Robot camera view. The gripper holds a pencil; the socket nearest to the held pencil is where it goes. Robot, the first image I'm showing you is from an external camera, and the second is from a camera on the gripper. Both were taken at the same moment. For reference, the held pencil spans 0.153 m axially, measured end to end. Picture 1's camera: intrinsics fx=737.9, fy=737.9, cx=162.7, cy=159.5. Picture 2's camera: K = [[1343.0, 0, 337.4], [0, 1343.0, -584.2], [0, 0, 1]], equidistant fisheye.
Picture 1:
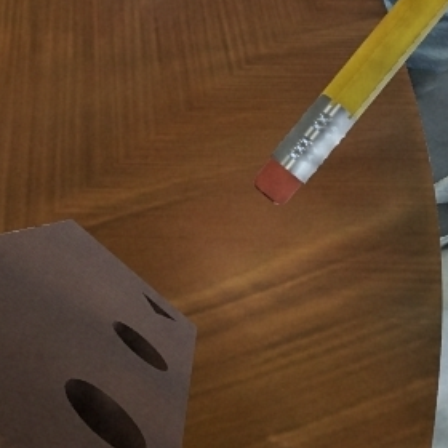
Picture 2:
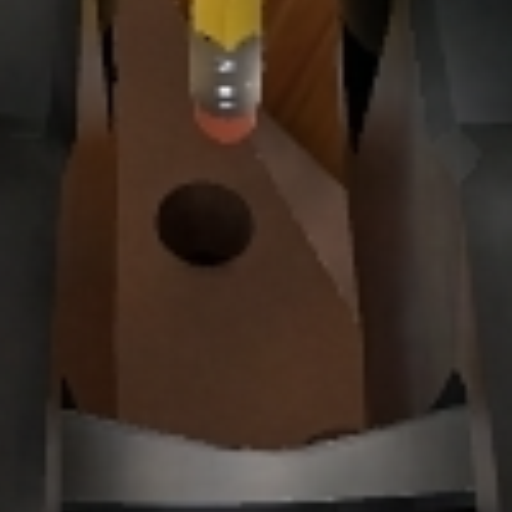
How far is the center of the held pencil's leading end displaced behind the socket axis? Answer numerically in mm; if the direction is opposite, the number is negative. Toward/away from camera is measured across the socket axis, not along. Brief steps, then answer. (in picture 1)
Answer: Picture 1: leading end at [265, 196], socket at [140, 345]
Picture 2: leading end at [225, 119], socket at [204, 223]
Let g be the gap along the axis, d the offset away from picture 1's camera, and s the offset to the right in picture 1
s ≈ -0.1 mm
In picture 1 it looks 31.4 mm out along the axis: 0.98 g + 0.22 d = 31.4
In picture 2 it looks 11.8 mm out along the axis: 0.5 g + 0.81 d + 0.3 s = 11.8
Solving: g = 33.4 mm, d = -6.0 mm
Answer: -6.0
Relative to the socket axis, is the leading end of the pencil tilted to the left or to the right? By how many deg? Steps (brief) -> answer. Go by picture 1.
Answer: Leading end at [265, 196]
30 mm back along its center line: [381, 55]
If it were straight, that would be at [382, 56]
The difference has a component of 1.7 px to the left
At about 6.15 px/mm, that's 1.7 / 6.15 = 0.3 mm
Its rear end leans asin(0.3 / 30) = 1° that way, so its leading end points to the right
Answer: 1° right
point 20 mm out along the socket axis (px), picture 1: [214, 257]
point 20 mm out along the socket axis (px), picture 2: [205, 141]
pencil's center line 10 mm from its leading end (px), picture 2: [226, 67]
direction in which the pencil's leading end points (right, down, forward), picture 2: [-0.07, 0.90, 0.43]
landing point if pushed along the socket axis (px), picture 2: [221, 261]
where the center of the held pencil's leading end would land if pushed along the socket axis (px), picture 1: [134, 351]
